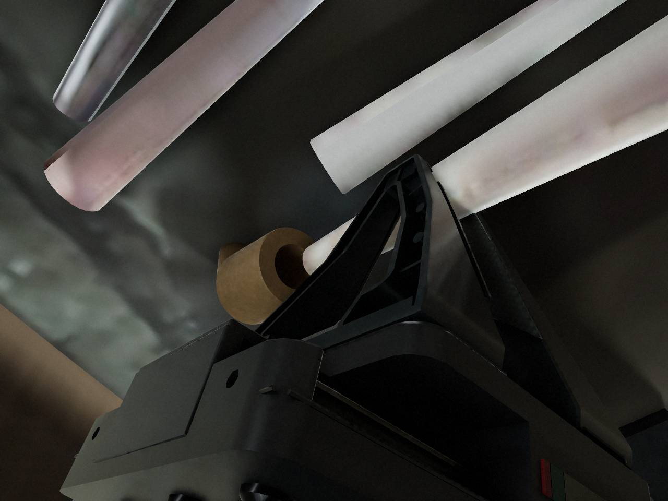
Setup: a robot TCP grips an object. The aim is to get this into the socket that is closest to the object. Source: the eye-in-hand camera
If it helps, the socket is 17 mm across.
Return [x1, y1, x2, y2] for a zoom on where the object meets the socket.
[250, 220, 360, 330]
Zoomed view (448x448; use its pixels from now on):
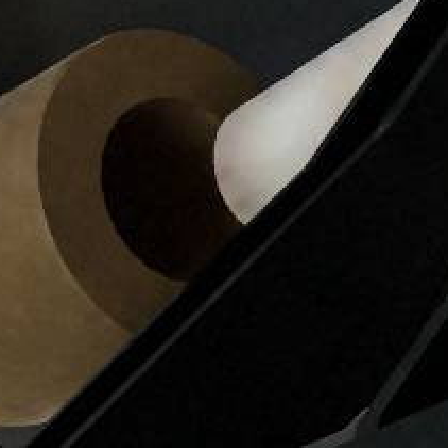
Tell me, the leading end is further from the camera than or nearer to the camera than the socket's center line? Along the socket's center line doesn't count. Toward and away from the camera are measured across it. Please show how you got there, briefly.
Leading end at [267, 176], socket at [182, 189]
Gap along the axis ≈ 2.5 mm
Pushed straight in, it lands at [250, 183]
Its miss has a component of 64.4 px further from the camera
Scale that way ≈ 8.6 px/mm
Offset = 64.4 / 8.6 = 7.5 mm
Answer: further
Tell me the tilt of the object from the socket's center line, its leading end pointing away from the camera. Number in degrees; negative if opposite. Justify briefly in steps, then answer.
Leading end at [267, 176]
10 mm back along its center line: [337, 138]
If it were straight, that would be at [336, 144]
The difference has a component of 4.2 px further from the camera
At about 8.41 px/mm, that's 4.2 / 8.41 = 0.5 mm
Its rear end leans asin(0.5 / 10) = 3° that way, so its leading end points nearer to the camera
Answer: -3
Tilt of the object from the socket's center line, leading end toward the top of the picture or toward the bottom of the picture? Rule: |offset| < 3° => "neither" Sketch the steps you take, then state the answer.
Leading end at [267, 176]
10 mm back along its center line: [337, 138]
If it were straight, that would be at [336, 144]
The difference has a component of 5.1 px toward the top of the picture
At about 11.59 px/mm, that's 5.1 / 11.59 = 0.4 mm
Its rear end leans asin(0.4 / 10) = 2° that way, so its leading end points toward the bottom of the picture
Answer: neither
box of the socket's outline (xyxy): [100, 97, 259, 283]
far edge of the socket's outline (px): [249, 158]
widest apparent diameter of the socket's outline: 194 px
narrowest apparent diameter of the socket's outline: 151 px
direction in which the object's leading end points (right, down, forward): [-0.64, 0.35, 0.69]
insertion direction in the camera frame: [-0.62, 0.29, 0.72]
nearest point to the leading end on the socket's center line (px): [198, 181]
